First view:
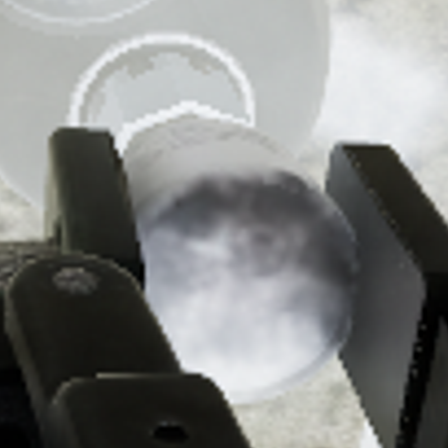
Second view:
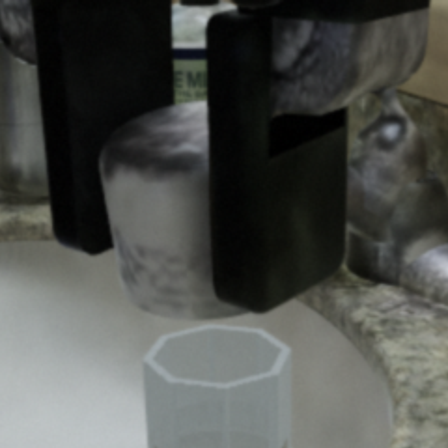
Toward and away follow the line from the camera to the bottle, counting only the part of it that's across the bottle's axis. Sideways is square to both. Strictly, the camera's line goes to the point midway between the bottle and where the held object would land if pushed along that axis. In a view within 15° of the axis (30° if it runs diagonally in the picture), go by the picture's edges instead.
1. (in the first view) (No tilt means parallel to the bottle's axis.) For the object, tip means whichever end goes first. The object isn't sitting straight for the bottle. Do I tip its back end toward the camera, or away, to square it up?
Away
